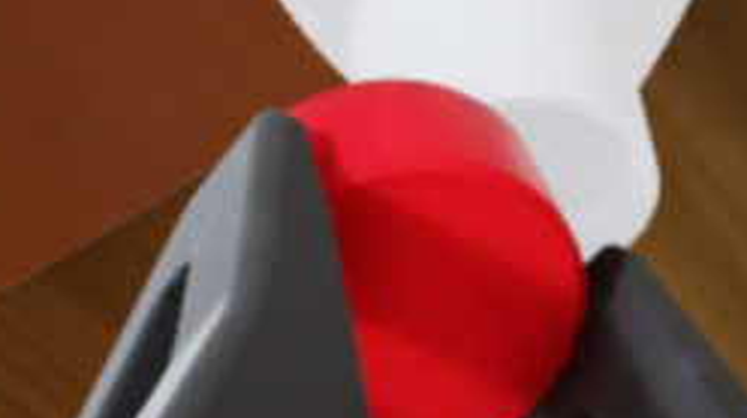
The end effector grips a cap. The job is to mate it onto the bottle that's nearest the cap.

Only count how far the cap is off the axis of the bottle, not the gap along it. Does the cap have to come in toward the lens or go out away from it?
out
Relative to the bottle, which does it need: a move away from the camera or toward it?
away
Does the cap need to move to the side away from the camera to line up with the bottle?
Yes
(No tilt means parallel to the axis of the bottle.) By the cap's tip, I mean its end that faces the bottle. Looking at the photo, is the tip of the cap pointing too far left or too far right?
It's pointing too far left.
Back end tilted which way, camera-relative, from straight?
Toward the camera.
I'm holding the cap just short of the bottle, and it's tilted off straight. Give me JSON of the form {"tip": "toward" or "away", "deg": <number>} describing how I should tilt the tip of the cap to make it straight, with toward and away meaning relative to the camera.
{"tip": "toward", "deg": 12}
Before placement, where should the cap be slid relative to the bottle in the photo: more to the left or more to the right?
It should be slid more to the right.
